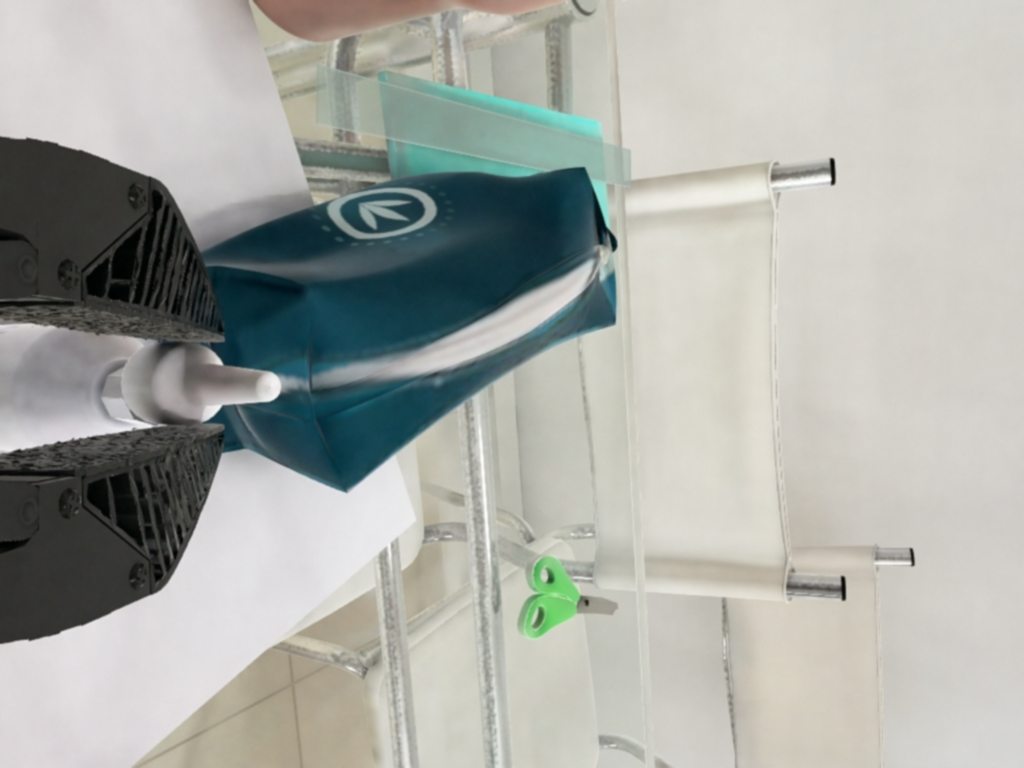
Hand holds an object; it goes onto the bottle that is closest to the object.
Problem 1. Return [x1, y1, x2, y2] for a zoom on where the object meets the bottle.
[60, 210, 350, 500]
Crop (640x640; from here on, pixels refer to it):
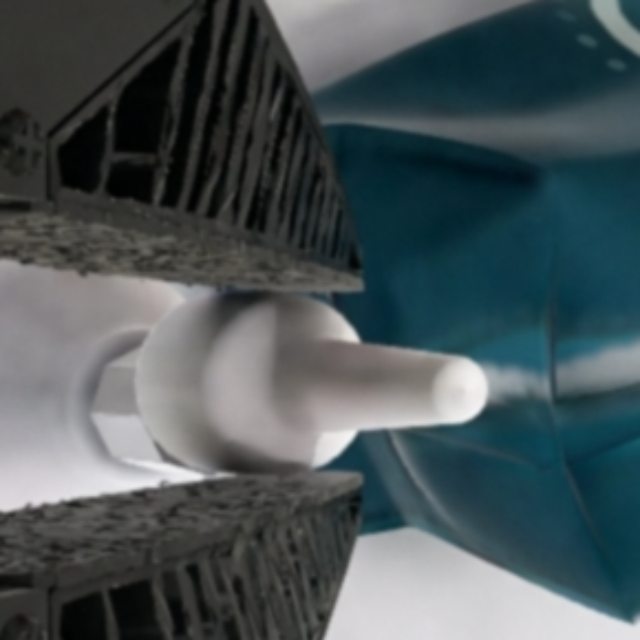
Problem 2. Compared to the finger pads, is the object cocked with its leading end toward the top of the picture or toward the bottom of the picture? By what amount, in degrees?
0°
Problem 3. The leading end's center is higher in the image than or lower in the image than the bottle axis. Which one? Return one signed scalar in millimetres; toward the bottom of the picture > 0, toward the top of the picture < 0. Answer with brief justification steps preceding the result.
Leading end at (219, 382), bottle at (206, 409)
Gap along the axis ≈ 7.6 mm
Pushed straight on, it lands at (183, 380)
Its miss has a component of 28.2 px toward the top of the picture
Scale that way ≈ 9.05 px/mm
Offset = 28.2 / 9.05 = 3.1 mm
So: -3.1
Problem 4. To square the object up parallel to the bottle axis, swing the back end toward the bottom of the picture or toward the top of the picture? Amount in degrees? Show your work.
Leading end at (219, 382)
30 mm back along its center line: (386, 387)
If it were straight, that would be at (383, 389)
The difference has a component of 2.0 px toward the top of the picture
At about 10.29 px/mm, that's 2.0 / 10.29 = 0.2 mm
Its back end leans asin(0.2 / 30) = 0° that way
So: 0°
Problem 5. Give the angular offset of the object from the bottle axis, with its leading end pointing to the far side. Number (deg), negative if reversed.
-1
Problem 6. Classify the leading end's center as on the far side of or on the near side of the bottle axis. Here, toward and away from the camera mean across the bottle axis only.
Near side
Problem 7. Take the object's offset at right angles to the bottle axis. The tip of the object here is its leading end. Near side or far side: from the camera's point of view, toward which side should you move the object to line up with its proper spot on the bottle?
Far side
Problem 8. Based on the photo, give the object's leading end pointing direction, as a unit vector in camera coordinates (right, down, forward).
[-0.80, -0.02, 0.60]
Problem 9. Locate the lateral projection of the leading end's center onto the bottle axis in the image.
(243, 412)
